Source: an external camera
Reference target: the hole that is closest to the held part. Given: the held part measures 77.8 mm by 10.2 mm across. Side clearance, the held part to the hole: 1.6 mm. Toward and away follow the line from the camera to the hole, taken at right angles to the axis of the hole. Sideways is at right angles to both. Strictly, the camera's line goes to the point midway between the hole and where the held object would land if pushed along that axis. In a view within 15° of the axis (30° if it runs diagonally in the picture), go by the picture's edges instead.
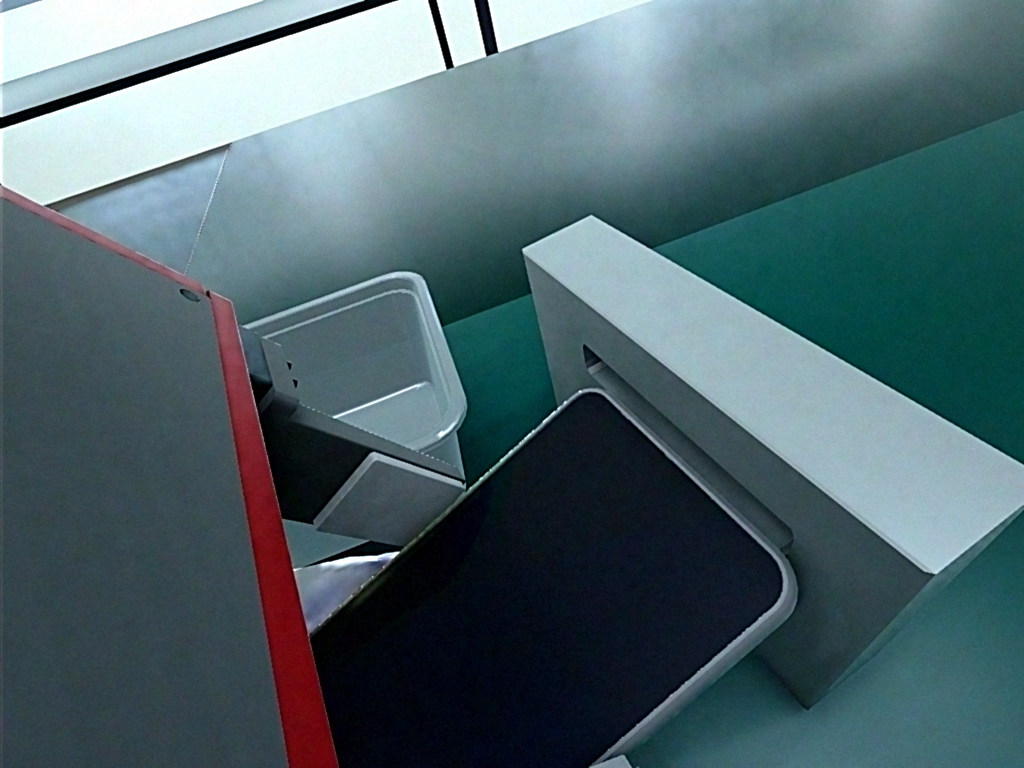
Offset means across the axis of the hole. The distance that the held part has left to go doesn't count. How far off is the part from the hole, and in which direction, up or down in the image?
9.4 mm down
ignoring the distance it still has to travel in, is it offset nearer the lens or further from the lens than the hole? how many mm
nearer the lens, 5.2 mm
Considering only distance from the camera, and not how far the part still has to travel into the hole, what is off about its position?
It is too close to the camera
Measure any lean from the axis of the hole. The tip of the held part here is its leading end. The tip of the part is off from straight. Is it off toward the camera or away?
toward
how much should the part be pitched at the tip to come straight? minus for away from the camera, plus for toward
-17°
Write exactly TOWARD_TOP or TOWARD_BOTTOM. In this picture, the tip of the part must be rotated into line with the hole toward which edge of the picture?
TOWARD_BOTTOM
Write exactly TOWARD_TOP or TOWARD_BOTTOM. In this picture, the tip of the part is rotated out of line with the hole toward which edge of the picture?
TOWARD_TOP
